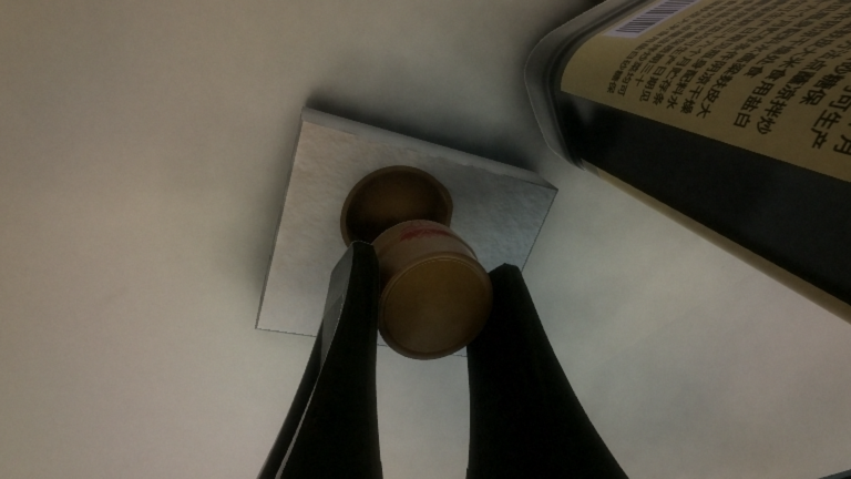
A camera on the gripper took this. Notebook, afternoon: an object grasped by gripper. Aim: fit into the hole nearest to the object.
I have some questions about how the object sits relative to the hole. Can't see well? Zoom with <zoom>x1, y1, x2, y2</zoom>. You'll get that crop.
<zoom>280, 120, 540, 380</zoom>
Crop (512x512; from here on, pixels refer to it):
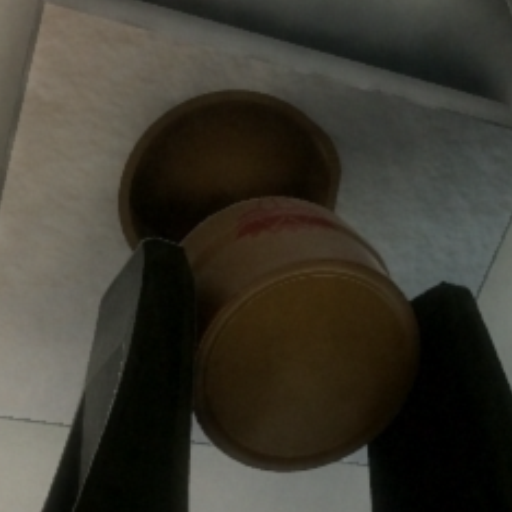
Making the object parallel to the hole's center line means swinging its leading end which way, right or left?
right
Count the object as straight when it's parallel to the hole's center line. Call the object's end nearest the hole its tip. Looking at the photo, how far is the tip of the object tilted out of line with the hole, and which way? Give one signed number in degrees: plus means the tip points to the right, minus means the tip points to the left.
-5°
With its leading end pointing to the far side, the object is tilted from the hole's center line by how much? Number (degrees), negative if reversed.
1
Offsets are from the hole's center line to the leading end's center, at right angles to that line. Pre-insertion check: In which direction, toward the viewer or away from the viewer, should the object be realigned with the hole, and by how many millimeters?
Toward the viewer, 5.3 mm
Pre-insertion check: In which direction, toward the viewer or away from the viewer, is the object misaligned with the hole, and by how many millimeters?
Away from the viewer, 5.3 mm
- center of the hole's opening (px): [232, 196]
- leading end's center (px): [264, 297]
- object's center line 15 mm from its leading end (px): [293, 344]
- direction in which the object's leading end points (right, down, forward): [-0.29, -0.37, 0.88]
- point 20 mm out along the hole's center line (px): [252, 246]
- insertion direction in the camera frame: [-0.21, -0.43, 0.88]
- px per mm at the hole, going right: 5.8
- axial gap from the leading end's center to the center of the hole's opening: 26.7 mm
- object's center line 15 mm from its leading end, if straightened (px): [284, 351]
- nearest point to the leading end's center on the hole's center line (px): [260, 266]
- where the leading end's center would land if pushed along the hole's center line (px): [235, 224]
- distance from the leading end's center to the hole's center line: 5.4 mm
